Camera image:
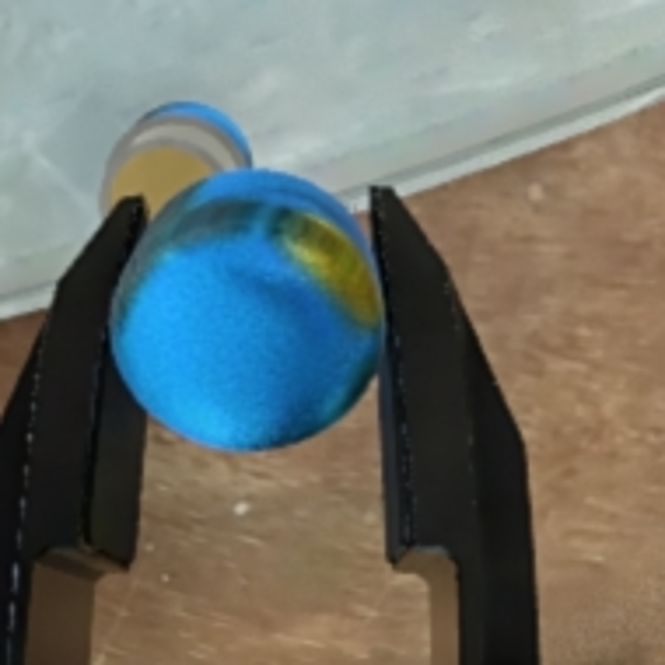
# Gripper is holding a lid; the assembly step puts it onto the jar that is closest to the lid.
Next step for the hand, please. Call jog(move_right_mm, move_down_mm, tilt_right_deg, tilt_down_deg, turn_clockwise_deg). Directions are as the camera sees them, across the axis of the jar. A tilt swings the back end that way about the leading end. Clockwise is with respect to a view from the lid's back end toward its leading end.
jog(-18.5, 2.1, 2, -4, 0)

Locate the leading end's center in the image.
(254, 283)

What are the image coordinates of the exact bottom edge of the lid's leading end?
(252, 388)

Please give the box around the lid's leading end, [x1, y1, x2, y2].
[135, 167, 375, 387]

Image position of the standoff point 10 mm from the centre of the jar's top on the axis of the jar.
(159, 219)

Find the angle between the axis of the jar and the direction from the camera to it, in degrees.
16°

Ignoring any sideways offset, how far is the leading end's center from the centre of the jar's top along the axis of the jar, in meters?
Unclear from this far: about 0.0360 to 0.0550 m. A closer look would help.

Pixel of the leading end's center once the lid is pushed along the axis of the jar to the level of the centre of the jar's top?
(261, 197)

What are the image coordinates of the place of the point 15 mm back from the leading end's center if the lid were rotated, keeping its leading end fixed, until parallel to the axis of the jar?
(251, 323)
